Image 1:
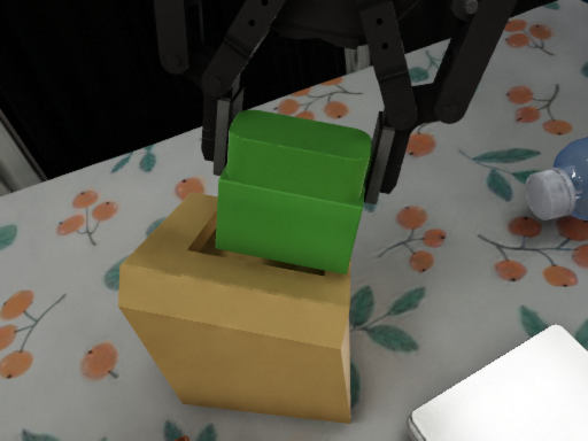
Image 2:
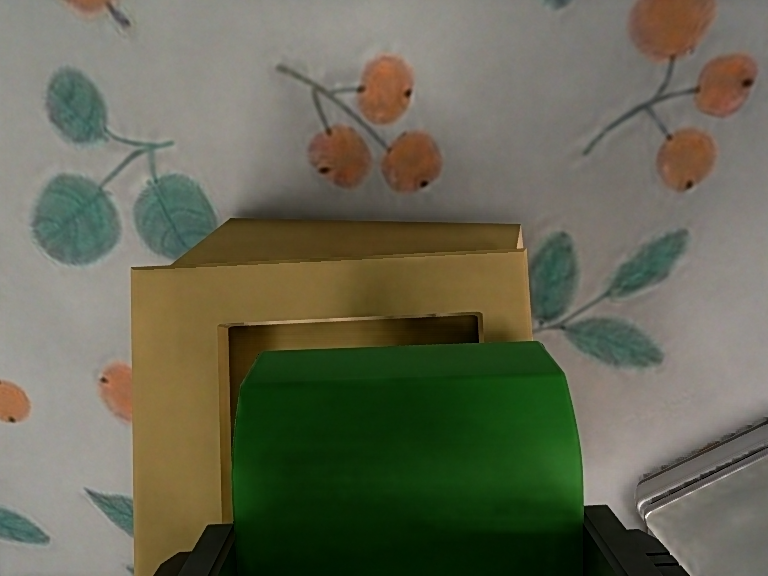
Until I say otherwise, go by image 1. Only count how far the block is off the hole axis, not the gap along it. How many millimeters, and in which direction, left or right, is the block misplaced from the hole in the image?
11 mm, right
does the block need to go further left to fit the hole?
yes
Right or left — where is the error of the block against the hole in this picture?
Right
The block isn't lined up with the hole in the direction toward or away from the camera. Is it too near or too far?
Too near
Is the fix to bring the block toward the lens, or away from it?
Away from the lens, 6 mm.
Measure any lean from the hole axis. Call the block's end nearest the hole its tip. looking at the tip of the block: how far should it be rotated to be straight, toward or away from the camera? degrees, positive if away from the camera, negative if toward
-16°
